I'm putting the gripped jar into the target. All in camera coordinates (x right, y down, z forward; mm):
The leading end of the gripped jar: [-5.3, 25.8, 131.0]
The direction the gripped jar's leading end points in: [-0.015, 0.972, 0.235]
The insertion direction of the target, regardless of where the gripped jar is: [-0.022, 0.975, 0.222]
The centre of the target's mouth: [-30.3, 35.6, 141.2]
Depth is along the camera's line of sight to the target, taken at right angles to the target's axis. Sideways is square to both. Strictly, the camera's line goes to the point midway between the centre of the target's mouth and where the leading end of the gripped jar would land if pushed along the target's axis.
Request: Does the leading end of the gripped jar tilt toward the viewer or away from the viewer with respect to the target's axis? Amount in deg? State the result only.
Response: 1° away
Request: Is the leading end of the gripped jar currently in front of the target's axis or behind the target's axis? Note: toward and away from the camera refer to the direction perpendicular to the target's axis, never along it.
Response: in front
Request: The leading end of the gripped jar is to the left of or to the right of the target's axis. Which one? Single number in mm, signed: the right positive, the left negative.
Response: +23.5
